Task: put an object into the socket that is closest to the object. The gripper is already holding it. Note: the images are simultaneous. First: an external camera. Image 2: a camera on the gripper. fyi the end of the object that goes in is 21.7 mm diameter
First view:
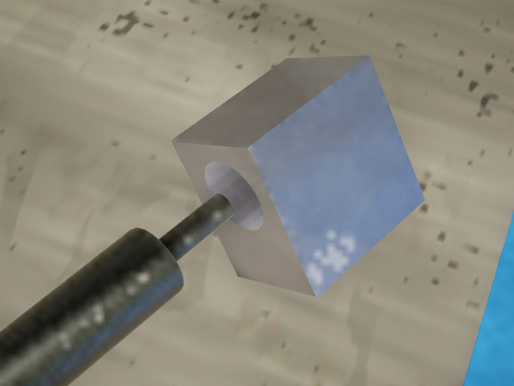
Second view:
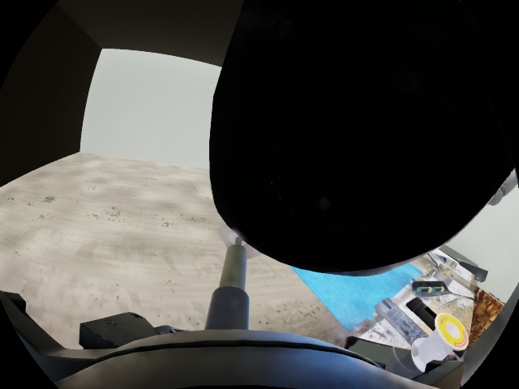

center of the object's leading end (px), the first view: (224, 204)
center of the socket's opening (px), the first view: (233, 196)
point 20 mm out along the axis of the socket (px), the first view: (183, 235)
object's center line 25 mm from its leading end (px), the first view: (160, 256)
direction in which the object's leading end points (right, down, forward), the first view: [0.70, -0.57, 0.42]
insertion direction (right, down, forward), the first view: [0.69, -0.54, 0.48]
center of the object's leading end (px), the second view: (238, 239)
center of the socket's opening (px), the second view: (238, 237)
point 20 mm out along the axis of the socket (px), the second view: (238, 246)
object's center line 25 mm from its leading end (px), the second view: (237, 251)
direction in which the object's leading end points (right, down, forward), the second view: [-0.01, -0.33, 0.94]
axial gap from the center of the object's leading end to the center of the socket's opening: 3.7 mm
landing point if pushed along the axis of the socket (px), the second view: (239, 237)
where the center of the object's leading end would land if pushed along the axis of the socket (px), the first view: (233, 197)
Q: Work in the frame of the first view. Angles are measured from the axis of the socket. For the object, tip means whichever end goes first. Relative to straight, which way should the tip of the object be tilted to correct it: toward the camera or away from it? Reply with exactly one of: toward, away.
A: away
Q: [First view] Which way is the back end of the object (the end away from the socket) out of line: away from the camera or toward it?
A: Away from the camera
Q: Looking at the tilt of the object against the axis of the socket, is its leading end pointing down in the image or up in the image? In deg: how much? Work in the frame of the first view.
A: 1° up
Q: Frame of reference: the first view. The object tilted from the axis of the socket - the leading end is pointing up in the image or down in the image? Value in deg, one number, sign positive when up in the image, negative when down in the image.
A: 1
